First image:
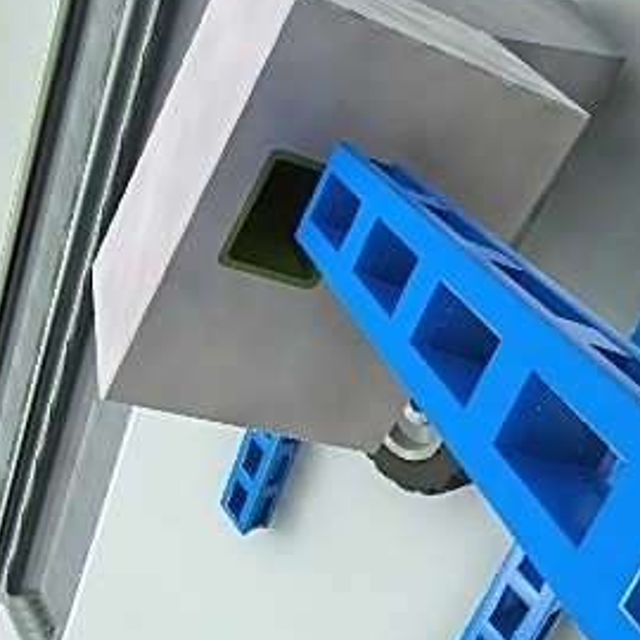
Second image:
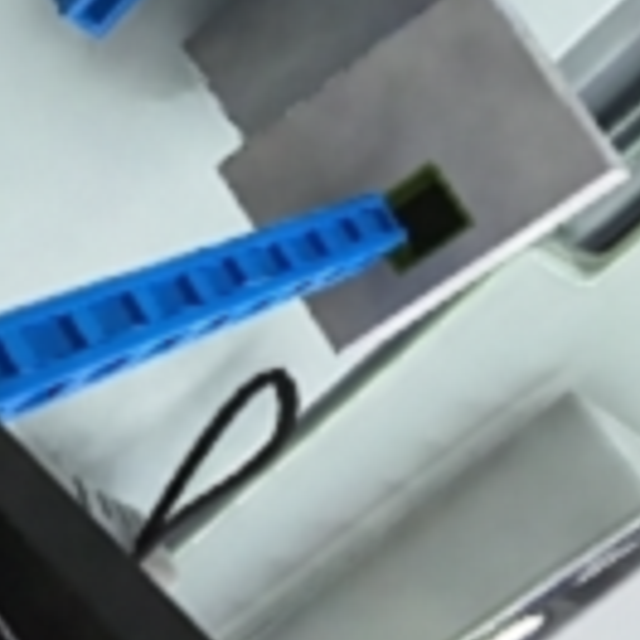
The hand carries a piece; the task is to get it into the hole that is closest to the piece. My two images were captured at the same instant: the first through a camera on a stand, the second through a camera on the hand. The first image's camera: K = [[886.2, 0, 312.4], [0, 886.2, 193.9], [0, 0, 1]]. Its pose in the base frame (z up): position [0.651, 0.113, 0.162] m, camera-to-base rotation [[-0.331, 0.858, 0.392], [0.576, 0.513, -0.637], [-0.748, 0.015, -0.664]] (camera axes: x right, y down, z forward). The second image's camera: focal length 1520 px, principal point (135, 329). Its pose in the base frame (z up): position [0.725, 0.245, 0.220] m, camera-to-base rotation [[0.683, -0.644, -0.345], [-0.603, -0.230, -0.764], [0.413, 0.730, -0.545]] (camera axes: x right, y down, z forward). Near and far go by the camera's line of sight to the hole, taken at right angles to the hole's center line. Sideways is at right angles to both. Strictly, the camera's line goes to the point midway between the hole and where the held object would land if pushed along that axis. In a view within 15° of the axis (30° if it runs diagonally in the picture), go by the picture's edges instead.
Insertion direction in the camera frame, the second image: [0.40, -0.07, 0.92]
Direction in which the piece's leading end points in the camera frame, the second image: [0.50, -0.19, 0.84]
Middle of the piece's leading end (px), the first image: (351, 202)
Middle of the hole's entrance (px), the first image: (294, 222)
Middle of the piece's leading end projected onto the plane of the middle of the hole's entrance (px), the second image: (375, 231)
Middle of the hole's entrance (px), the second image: (415, 218)
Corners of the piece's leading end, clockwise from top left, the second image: (326, 228), (378, 190), (409, 236), (355, 273)

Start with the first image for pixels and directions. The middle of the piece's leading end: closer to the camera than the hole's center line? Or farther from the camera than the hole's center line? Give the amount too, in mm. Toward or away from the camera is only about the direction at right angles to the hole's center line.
Closer, 2.4 mm

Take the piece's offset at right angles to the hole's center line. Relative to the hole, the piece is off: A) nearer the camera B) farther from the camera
A

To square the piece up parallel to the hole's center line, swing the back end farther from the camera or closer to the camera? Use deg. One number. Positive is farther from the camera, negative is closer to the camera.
+7.9

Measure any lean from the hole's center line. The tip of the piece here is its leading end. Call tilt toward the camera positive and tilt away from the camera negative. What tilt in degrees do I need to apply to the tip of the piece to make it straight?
+7.9°
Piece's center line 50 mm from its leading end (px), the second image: (204, 293)

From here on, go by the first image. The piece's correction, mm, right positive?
-5.6 mm

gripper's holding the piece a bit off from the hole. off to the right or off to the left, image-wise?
to the right
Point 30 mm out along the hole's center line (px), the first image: (392, 442)
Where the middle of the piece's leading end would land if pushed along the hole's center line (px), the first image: (337, 178)
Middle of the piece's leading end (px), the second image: (367, 232)
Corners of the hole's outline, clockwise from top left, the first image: (276, 157), (364, 187), (311, 282), (225, 257)
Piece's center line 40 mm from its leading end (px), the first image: (603, 459)

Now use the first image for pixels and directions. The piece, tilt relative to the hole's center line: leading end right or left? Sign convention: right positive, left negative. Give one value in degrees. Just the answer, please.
-6.2

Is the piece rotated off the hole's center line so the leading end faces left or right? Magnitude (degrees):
Left, 6.2 deg
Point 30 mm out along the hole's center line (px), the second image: (360, 219)

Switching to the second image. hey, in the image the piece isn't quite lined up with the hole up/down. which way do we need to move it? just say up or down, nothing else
up

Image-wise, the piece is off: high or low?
Low
